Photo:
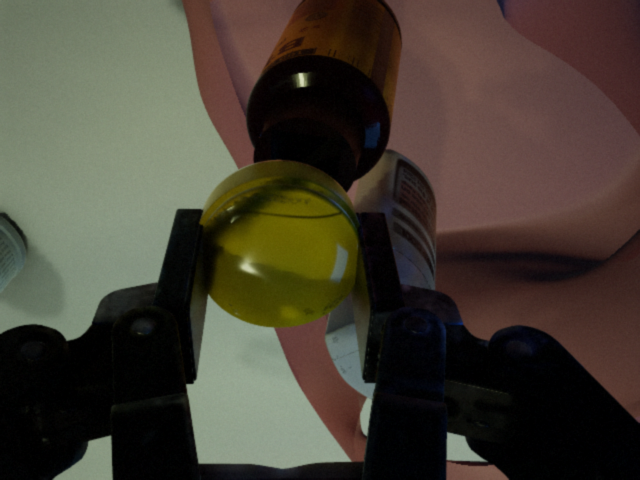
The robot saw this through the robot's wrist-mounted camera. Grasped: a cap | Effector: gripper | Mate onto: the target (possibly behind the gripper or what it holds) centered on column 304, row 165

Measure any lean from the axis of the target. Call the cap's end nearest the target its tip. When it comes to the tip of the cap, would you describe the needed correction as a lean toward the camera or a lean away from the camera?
Toward

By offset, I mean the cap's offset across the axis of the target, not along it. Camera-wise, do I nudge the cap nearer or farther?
farther

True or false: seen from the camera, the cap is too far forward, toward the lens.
True

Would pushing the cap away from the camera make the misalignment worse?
No

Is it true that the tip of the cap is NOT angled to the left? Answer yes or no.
no
